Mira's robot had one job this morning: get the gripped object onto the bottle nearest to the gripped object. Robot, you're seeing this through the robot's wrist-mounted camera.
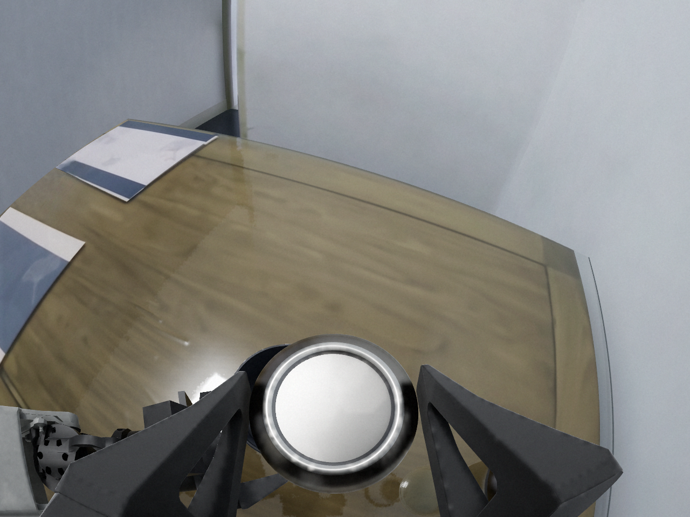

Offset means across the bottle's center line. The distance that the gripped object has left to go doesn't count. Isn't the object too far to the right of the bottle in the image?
Yes

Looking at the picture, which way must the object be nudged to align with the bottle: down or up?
Up

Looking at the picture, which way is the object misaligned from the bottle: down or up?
Down

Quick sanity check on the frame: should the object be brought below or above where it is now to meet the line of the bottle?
Above

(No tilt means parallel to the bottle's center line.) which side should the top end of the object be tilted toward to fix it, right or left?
right

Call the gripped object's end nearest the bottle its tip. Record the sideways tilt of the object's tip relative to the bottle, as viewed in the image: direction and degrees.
Right, 5°
